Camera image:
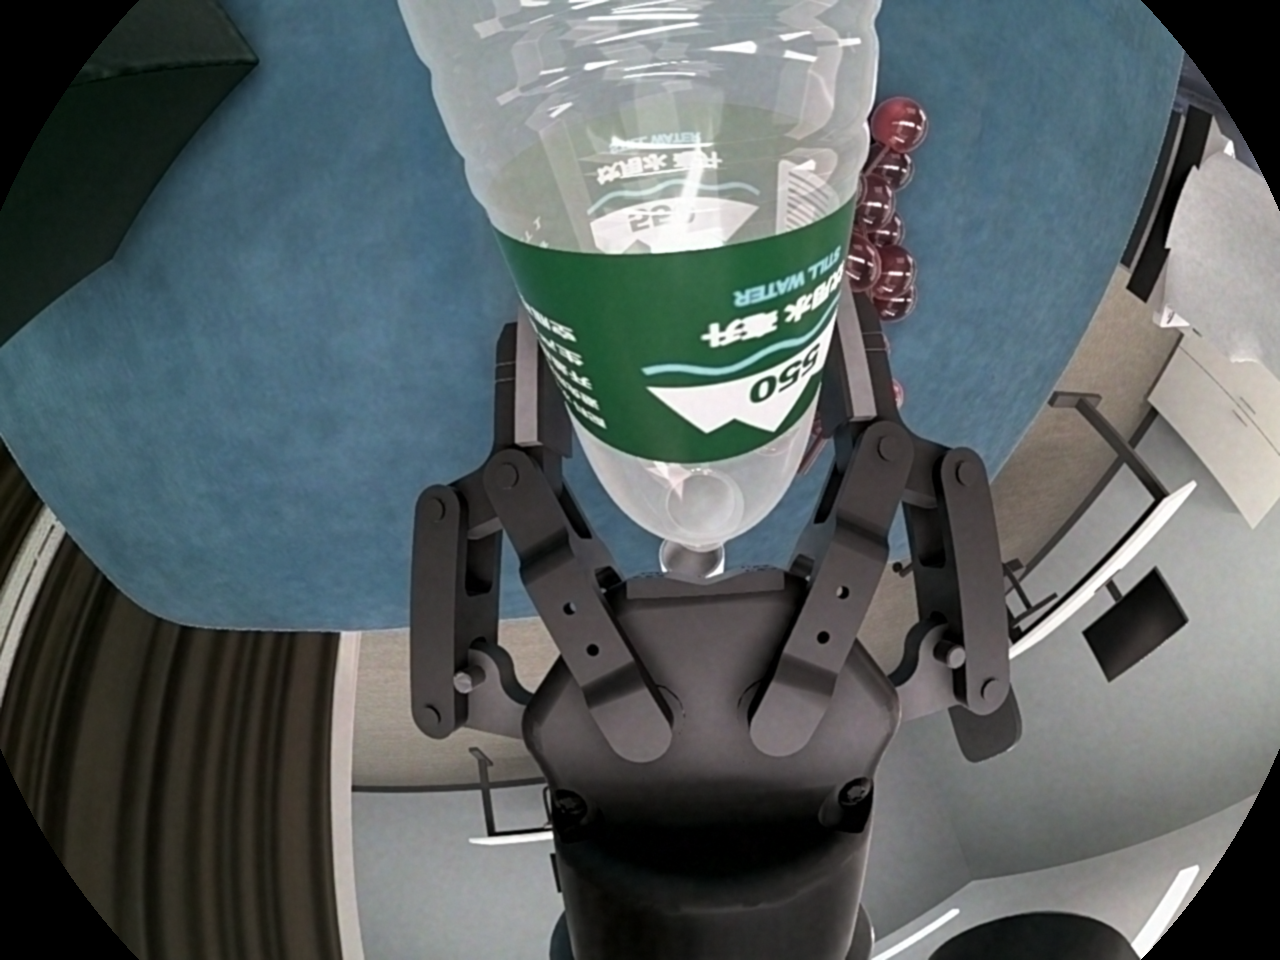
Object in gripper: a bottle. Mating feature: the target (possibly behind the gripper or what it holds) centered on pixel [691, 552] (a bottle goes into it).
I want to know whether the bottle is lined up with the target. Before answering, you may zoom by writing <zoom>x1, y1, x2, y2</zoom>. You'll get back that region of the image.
<zoom>480, 330, 920, 770</zoom>
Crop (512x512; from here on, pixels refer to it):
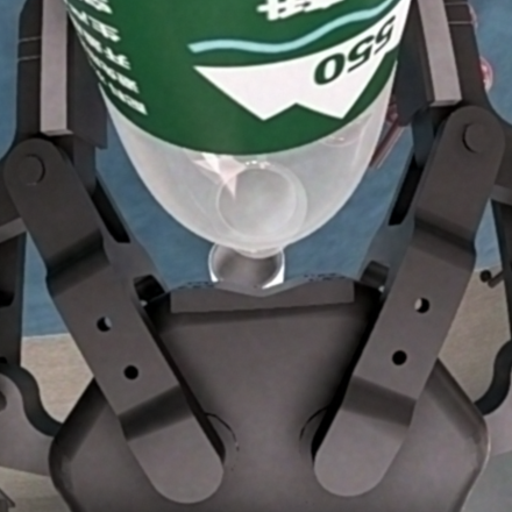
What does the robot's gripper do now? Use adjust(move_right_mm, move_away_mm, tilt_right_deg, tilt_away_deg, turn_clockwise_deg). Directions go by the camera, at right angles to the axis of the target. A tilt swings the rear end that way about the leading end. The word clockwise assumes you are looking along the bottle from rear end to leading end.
adjust(-5.8, 8.0, 0, 12, 0)
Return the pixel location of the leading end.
(258, 224)
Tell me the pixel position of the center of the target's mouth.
(246, 259)
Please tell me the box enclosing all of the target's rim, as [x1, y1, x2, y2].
[213, 232, 279, 287]
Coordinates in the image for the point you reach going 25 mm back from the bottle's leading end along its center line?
(256, 193)
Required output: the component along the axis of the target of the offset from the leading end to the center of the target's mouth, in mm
35.5
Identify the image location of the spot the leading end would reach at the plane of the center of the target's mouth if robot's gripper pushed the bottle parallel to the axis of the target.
(261, 274)
